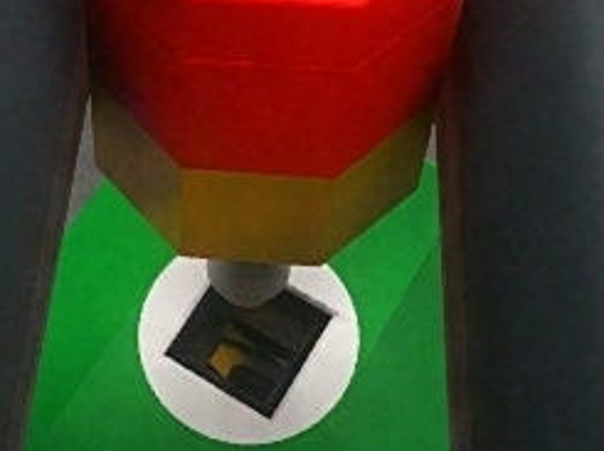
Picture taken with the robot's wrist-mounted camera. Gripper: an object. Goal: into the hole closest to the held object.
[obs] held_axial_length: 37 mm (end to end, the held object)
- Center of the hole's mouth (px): (249, 333)
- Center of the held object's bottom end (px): (247, 281)
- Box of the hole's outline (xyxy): [171, 260, 326, 411]
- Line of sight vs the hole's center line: 21.0°
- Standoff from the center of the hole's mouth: 1 mm
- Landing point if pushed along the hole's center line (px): (247, 285)

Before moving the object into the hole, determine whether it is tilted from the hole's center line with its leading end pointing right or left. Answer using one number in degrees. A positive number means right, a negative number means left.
-0.7

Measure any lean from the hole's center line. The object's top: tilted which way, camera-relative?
Away from the camera.

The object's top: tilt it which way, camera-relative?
Toward the camera.

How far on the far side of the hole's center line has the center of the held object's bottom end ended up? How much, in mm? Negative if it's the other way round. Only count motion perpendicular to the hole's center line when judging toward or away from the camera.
+3

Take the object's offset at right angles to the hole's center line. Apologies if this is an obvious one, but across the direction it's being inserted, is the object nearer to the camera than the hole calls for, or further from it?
further

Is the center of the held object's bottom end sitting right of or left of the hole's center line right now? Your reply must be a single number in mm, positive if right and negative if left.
0
